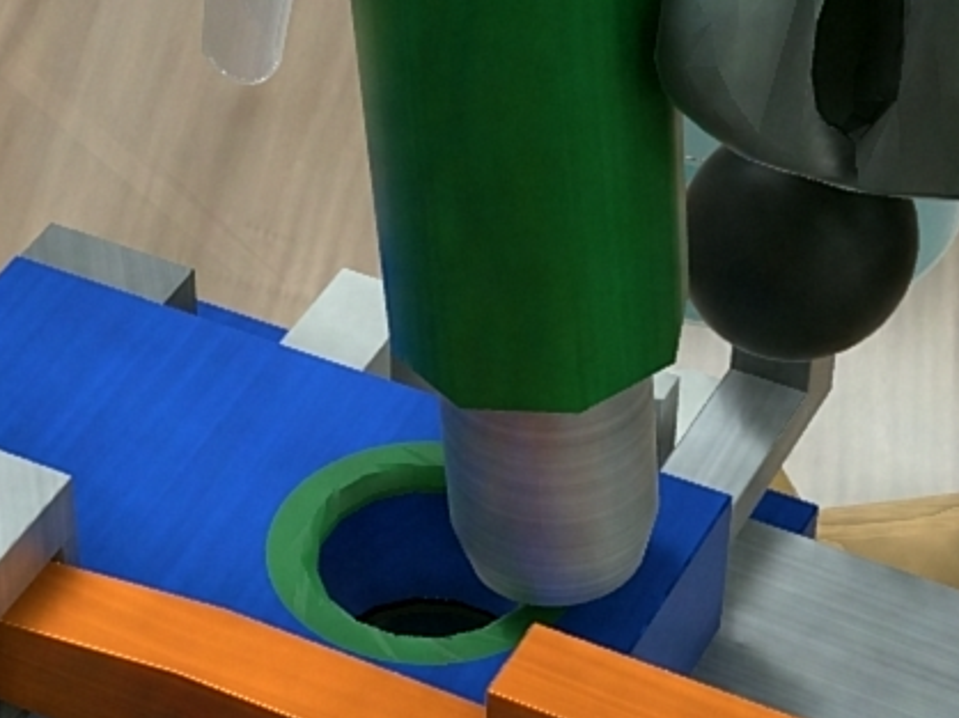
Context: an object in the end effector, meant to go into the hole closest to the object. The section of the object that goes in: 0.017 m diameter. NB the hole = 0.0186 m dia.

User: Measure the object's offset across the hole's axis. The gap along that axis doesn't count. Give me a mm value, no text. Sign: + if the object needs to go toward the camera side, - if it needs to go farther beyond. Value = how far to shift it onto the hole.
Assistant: -1.8

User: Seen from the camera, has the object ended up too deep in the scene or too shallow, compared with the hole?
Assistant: Too shallow

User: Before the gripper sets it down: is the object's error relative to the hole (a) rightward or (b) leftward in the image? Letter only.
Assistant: a

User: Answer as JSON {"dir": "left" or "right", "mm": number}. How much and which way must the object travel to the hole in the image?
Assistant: {"dir": "left", "mm": 10.8}

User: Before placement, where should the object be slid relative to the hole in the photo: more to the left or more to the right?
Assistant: It should be slid more to the left.

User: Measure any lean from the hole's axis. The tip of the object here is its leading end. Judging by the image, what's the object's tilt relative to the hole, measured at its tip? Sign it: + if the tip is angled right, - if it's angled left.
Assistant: 5°

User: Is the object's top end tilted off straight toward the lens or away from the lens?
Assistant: Away from the lens, 2 degrees.
